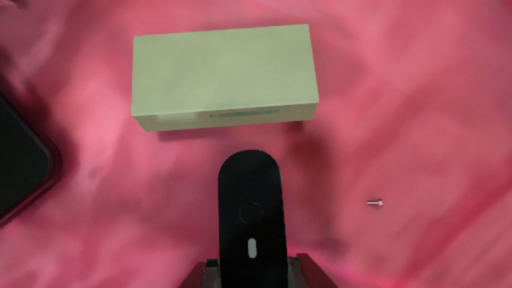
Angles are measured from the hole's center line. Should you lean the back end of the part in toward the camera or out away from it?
away
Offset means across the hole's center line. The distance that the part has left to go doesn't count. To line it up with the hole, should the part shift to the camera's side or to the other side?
the camera's side
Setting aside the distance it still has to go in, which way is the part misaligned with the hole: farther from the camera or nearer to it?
Farther
